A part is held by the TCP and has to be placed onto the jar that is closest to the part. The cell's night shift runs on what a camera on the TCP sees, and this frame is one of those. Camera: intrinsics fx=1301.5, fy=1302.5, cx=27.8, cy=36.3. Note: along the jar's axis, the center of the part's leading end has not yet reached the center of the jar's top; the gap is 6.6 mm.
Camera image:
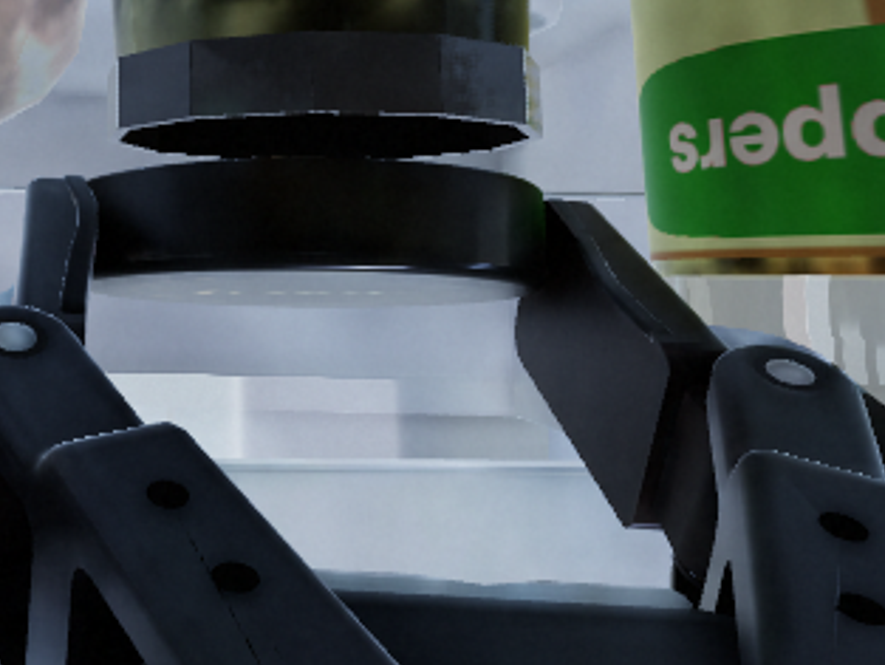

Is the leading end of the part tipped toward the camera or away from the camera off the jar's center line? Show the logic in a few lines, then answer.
If it were straight, the part would be seen about 86° from end-on
It's seen about 81° from end-on
Its back end leans 86 - 81 = 5° toward the camera, so its leading end points away from the camera
So: away
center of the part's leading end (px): (296, 197)
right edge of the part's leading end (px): (540, 195)
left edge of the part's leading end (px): (69, 198)
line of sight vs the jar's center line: 83 degrees
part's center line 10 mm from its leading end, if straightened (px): (298, 276)
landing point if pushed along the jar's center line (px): (295, 145)
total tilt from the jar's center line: 4 degrees
